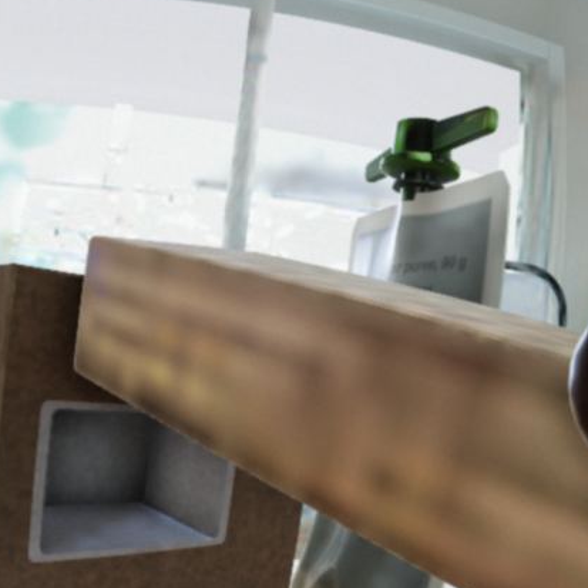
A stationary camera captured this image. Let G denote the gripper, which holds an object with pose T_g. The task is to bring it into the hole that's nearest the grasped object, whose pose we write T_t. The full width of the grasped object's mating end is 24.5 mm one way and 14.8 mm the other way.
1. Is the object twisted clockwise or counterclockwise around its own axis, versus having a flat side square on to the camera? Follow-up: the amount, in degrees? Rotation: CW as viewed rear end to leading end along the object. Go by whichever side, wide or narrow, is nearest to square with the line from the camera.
counterclockwise, 14°

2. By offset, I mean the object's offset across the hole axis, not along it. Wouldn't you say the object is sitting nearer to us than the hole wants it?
Yes

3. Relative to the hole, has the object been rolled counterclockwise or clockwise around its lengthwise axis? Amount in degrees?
counterclockwise, 6°

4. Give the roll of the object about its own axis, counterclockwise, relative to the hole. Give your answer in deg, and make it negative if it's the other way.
6

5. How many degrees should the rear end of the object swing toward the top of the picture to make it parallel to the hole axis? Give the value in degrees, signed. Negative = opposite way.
9

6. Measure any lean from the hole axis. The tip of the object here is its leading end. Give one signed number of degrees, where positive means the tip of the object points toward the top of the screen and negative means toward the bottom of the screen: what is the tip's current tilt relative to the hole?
9

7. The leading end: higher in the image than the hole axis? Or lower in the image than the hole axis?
higher

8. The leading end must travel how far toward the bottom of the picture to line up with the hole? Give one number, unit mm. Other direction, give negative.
21

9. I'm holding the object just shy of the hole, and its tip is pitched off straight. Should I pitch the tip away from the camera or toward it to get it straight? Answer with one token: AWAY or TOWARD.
AWAY

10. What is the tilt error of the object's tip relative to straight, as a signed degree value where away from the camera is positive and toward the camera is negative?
-4°

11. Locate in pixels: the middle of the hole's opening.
[143, 481]

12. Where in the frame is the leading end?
[171, 306]

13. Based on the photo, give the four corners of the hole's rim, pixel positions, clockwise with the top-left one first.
[51, 408], [234, 416], [218, 538], [39, 555]

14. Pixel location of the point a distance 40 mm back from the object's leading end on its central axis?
[487, 420]

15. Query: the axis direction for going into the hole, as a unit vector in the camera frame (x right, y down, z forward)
[-0.62, -0.13, 0.77]

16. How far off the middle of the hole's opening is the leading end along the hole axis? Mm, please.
3 mm

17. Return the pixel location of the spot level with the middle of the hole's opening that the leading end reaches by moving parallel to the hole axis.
[155, 305]

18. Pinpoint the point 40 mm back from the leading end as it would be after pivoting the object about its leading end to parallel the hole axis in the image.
[495, 326]
